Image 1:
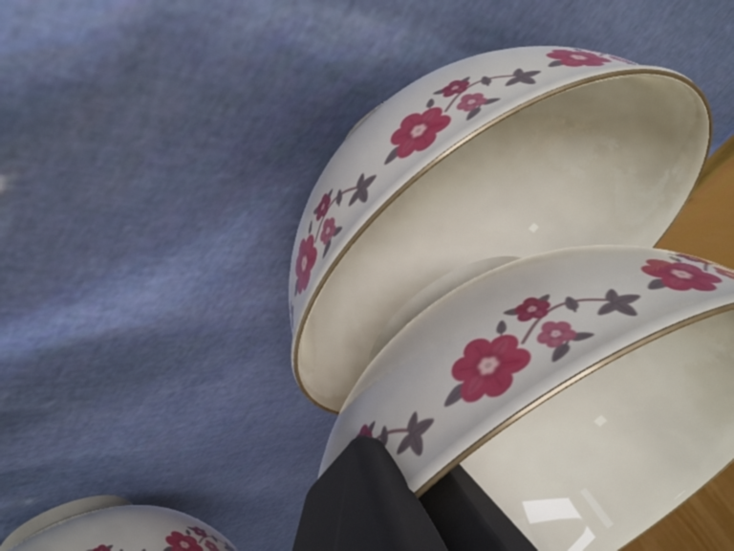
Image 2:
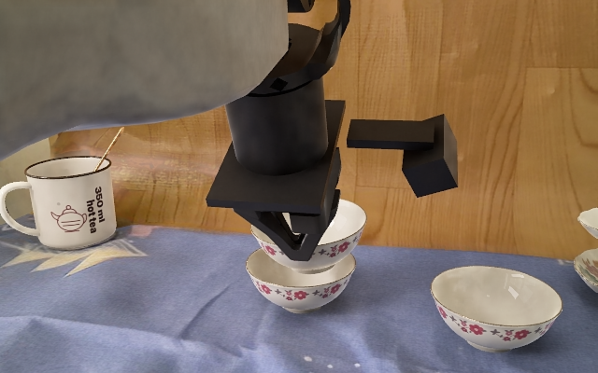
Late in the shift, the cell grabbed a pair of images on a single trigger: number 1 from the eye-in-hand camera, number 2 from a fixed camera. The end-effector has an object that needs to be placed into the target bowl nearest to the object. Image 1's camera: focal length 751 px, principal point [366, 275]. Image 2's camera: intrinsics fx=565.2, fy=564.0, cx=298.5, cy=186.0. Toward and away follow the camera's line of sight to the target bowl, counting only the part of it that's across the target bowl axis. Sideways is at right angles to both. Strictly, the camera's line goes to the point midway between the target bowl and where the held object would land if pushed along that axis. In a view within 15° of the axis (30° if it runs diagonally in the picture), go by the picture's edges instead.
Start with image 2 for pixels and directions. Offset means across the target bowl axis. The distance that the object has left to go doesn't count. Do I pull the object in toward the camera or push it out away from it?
Push it out away from the camera, 11.3 mm.
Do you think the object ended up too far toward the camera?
Yes
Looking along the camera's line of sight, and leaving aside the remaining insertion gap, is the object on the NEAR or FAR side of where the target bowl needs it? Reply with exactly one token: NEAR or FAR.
NEAR
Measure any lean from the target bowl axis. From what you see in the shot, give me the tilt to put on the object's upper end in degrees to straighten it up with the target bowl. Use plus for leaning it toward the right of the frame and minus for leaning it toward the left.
4.5°
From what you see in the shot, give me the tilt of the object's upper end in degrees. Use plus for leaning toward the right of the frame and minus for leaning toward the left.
-4.5°
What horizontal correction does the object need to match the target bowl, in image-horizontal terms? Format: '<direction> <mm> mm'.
left 9.6 mm
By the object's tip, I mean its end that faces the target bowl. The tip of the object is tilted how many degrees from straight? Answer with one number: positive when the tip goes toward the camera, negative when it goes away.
-3.9°
